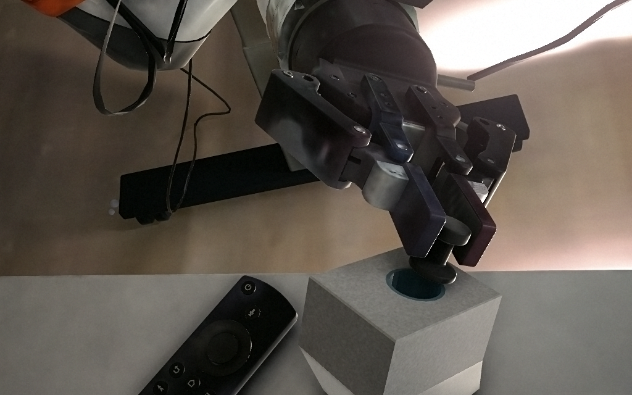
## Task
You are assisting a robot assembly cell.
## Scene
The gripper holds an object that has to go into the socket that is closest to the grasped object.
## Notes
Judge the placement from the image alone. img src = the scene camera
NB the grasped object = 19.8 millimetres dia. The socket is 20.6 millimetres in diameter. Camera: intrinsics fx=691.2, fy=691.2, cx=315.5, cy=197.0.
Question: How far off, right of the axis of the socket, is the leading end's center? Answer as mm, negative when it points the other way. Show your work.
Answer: Leading end at [430, 271], socket at [415, 284]
Gap along the axis ≈ 4.0 mm
Pushed straight in, it lands at [428, 279]
Its miss has a component of 11.8 px right
Scale that way ≈ 2.54 px/mm
Offset = 11.8 / 2.54 = 4.6 mm
Final answer: 4.6

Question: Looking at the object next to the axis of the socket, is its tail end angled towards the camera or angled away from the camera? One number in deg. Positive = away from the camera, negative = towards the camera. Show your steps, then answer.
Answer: Leading end at [430, 271]
20 mm back along its center line: [450, 228]
If it were straight, that would be at [441, 227]
The difference has a component of 2.1 px away from the camera
At about 1.09 px/mm, that's 2.1 / 1.09 = 1.9 mm
Its tail end leans asin(1.9 / 20) = 5° that way, so its leading end points towards the camera
Final answer: 5

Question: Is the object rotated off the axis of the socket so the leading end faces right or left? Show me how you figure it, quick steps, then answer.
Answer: Leading end at [430, 271]
20 mm back along its center line: [450, 228]
If it were straight, that would be at [441, 227]
The difference has a component of 9.3 px right
At about 2.61 px/mm, that's 9.3 / 2.61 = 3.6 mm
Its tail end leans asin(3.6 / 20) = 10° that way, so its leading end points left
Final answer: left

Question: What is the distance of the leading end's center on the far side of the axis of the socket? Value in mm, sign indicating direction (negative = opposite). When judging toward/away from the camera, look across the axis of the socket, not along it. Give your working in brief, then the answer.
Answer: Leading end at [430, 271], socket at [415, 284]
Gap along the axis ≈ 4.0 mm
Pushed straight in, it lands at [428, 279]
Its miss has a component of 7.9 px away from the camera
Scale that way ≈ 1.24 px/mm
Offset = 7.9 / 1.24 = 6.4 mm
Final answer: 6.4
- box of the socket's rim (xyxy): [389, 270, 441, 298]
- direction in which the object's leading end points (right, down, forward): [-0.33, 0.87, 0.36]
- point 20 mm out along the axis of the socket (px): [425, 240]
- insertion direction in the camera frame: [-0.14, 0.90, 0.42]
